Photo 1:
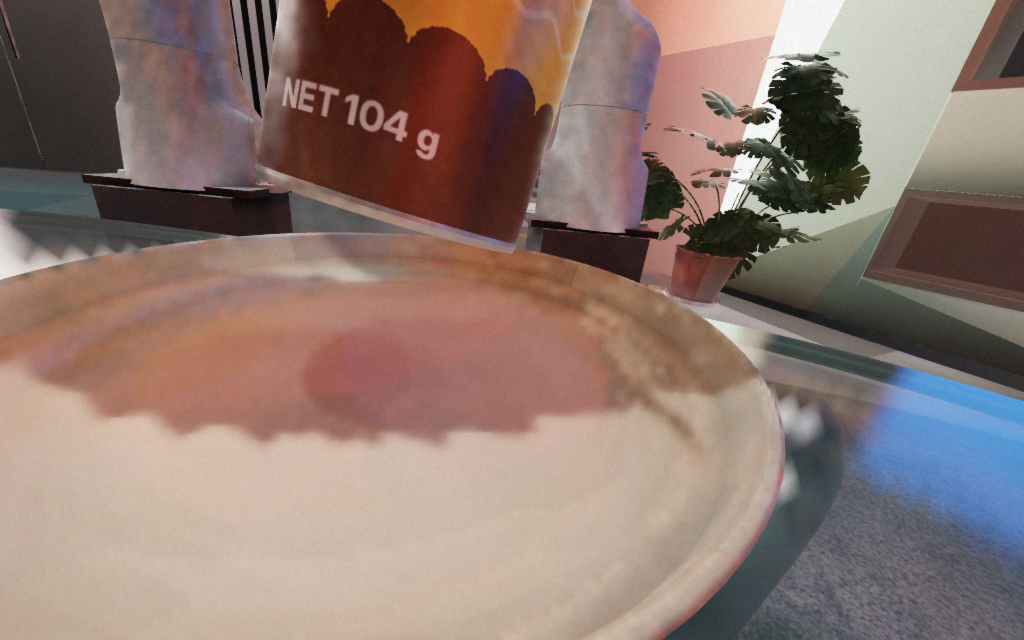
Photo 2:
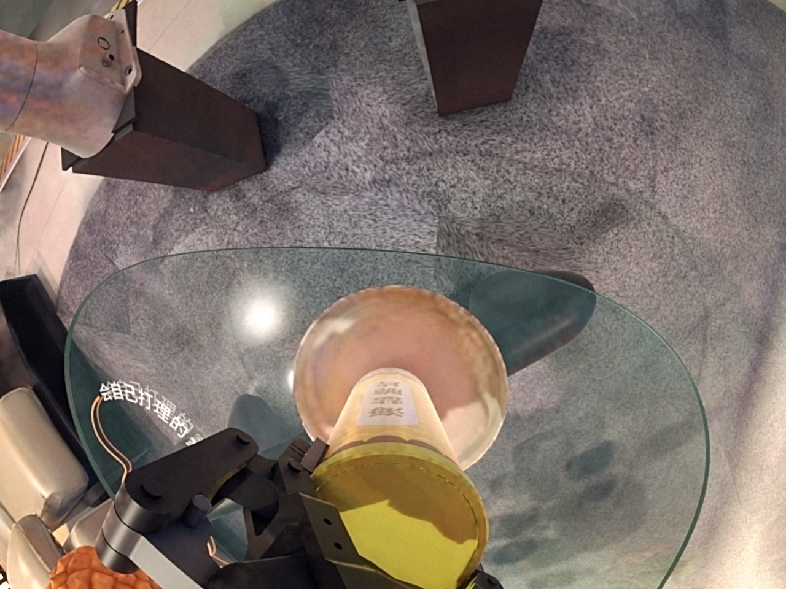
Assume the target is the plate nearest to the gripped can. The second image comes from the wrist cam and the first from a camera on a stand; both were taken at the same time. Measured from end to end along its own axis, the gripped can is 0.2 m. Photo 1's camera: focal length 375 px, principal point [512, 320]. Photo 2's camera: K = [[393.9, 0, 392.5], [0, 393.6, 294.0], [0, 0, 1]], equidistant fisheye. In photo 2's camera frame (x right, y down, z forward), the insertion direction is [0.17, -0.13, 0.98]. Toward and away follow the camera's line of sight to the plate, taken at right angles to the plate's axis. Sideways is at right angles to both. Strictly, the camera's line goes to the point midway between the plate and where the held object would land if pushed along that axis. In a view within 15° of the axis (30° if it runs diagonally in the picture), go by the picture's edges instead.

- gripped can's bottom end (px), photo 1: [399, 216]
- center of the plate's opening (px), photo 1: [405, 296]
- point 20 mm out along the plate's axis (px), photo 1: [405, 230]
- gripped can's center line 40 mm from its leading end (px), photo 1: [435, 62]
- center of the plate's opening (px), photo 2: [395, 396]
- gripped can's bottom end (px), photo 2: [389, 407]
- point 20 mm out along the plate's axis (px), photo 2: [392, 405]
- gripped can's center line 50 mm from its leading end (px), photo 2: [389, 424]
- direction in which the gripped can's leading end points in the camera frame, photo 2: [-0.01, 0.04, 1.00]
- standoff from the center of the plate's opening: 23.5 mm
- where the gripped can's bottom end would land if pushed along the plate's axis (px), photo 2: [393, 396]
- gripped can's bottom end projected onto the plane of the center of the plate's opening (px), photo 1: [399, 295]
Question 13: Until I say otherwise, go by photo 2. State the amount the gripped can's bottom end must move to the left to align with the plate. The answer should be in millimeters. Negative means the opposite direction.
-1.6
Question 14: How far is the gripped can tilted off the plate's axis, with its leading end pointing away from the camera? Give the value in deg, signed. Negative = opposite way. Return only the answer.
13
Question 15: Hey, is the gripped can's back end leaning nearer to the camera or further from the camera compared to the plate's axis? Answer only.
nearer
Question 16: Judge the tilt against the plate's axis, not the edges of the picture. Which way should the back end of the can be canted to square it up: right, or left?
It should be canted left.
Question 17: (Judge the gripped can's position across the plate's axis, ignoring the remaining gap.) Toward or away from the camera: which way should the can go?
Toward the camera
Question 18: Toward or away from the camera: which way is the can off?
Away from the camera
